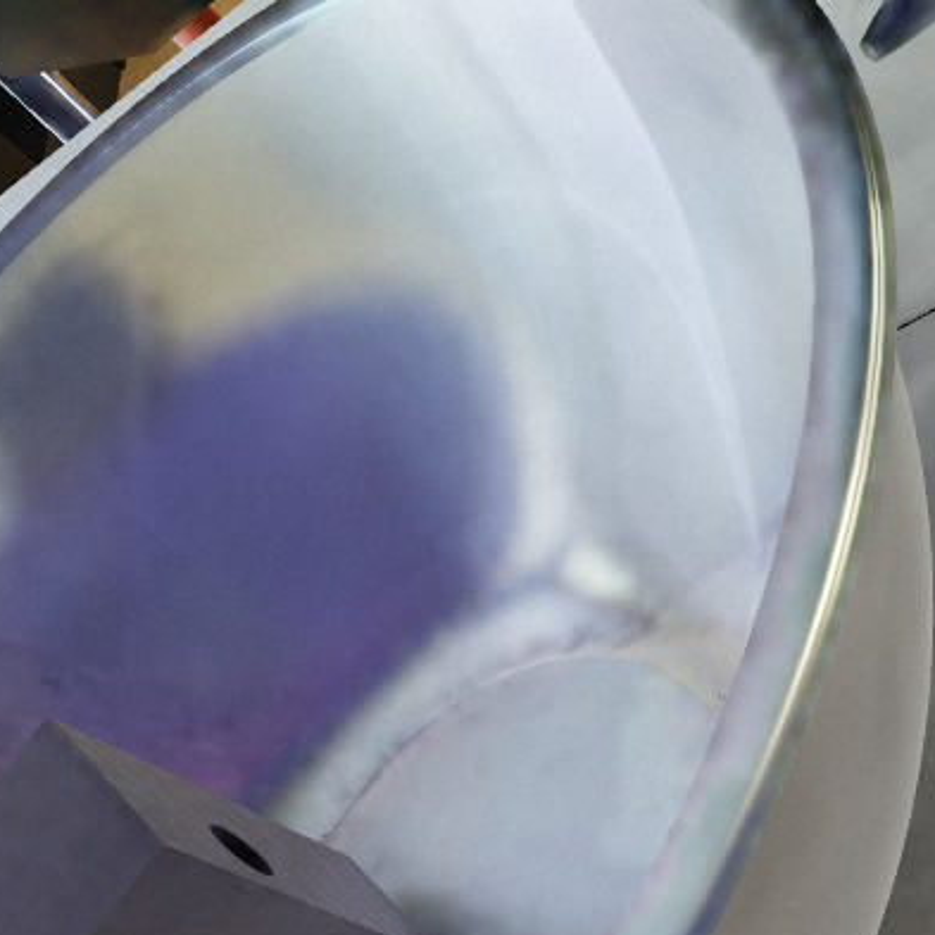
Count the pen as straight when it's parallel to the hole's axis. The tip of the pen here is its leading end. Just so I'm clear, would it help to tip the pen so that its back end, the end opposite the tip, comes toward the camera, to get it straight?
Yes
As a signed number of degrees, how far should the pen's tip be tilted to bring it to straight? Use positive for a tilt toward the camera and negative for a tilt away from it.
-3.2°
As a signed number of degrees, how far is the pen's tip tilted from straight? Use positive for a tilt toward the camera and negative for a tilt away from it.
+3.2°
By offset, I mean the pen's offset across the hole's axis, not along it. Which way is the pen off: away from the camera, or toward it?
toward
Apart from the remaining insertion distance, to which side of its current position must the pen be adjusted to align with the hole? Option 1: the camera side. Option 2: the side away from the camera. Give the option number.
2
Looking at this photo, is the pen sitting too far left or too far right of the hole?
It's sitting too far left.
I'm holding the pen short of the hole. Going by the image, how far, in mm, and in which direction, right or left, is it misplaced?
1.7 mm, left
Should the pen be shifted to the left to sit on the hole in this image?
No
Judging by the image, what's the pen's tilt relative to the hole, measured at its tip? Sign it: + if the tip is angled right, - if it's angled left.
-4.3°
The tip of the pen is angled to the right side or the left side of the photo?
It is angled to the left side.
